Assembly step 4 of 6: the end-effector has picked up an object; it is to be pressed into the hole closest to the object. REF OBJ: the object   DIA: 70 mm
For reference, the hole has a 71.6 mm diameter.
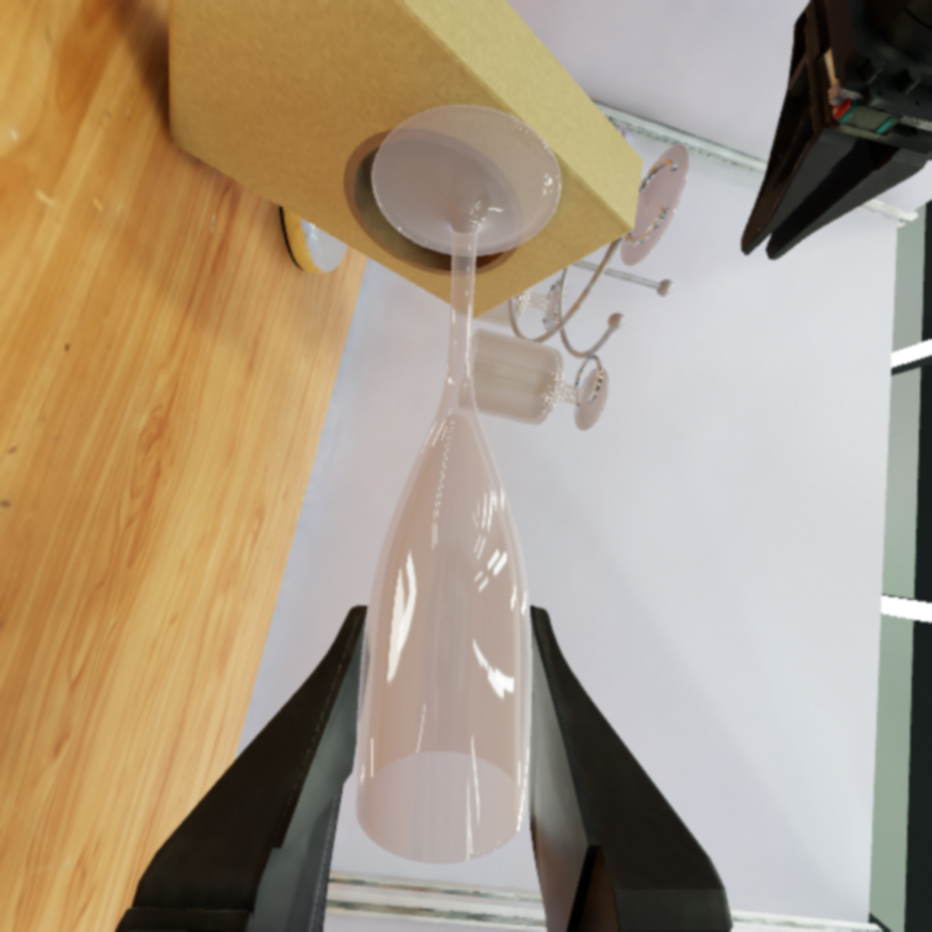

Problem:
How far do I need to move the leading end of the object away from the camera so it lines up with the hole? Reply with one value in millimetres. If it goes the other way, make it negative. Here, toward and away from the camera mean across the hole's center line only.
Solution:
29.2
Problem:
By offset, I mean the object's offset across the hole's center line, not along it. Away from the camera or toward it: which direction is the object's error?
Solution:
Toward the camera.
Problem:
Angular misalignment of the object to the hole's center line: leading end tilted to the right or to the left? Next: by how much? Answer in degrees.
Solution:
Left, 9.7°
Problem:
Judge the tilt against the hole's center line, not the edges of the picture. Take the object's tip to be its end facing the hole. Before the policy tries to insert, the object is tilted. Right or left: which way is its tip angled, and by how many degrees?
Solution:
Left, 9.7 degrees
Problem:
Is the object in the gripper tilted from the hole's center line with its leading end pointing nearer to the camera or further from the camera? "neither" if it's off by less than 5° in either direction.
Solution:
neither
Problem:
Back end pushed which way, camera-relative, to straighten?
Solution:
Toward the camera.
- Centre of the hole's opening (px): (434, 217)
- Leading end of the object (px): (466, 192)
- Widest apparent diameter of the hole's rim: 169 px
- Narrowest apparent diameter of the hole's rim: 119 px
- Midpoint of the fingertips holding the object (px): (446, 638)
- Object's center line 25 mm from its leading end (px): (464, 254)
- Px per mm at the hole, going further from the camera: 1.6
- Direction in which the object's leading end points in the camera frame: [0.04, -0.99, 0.12]
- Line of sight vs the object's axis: 50.0°
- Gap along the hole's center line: 9.6 mm
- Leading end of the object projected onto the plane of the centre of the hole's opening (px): (471, 171)
